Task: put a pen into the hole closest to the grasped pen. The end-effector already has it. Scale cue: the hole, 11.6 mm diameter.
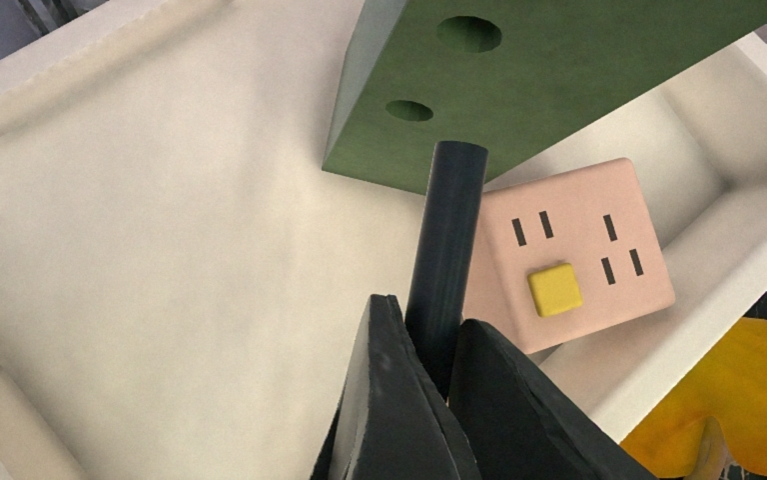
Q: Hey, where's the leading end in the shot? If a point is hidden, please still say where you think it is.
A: (462, 148)
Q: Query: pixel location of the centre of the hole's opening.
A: (469, 35)
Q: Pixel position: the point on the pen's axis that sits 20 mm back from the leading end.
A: (443, 256)
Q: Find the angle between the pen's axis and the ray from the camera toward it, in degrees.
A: 76
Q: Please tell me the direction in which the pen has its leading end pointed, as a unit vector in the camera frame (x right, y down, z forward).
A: [0.18, -0.98, 0.06]
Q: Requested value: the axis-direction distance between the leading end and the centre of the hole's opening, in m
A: 0.017
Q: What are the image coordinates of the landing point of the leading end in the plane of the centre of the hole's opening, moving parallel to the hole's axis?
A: (476, 62)
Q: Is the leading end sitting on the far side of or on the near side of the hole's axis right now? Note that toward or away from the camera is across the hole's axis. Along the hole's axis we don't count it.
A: Far side
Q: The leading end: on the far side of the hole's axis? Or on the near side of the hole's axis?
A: Far side
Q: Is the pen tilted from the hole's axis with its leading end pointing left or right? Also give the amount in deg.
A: 0°
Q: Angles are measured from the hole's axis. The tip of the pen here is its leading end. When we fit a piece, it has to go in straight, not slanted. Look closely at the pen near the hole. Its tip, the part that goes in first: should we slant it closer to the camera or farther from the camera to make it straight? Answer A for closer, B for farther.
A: B
